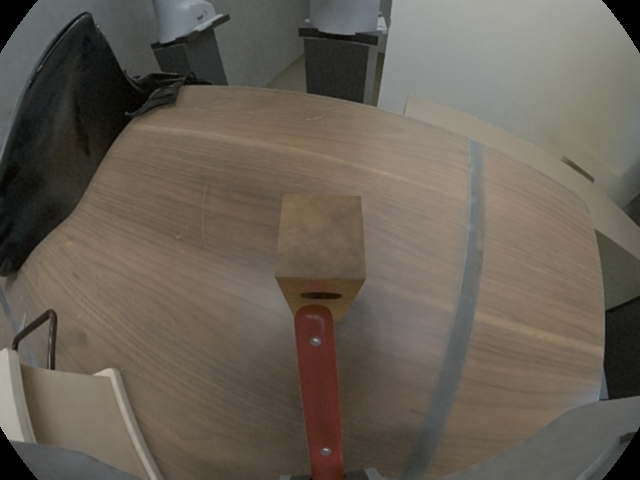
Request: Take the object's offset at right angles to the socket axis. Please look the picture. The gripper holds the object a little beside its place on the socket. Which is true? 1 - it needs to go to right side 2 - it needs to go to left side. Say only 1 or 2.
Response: 1
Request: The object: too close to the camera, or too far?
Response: Too far
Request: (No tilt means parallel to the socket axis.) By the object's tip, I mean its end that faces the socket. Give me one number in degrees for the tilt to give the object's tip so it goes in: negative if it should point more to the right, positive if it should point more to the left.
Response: -5.9°
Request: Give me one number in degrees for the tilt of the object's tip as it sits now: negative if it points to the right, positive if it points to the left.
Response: +5.9°
